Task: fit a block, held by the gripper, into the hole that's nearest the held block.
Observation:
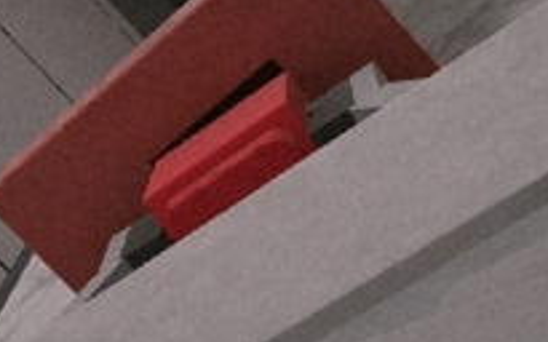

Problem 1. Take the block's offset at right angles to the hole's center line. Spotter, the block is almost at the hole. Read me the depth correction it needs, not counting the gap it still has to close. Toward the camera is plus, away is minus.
+2 mm

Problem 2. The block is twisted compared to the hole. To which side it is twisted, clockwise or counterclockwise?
Clockwise

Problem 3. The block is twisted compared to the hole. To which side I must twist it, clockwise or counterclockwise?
Counterclockwise

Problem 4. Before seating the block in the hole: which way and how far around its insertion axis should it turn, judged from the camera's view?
counterclockwise 5°

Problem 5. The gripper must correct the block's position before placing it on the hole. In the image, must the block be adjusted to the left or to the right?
To the left

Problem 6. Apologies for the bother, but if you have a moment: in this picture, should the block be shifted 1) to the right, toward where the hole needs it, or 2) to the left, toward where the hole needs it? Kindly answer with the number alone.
2
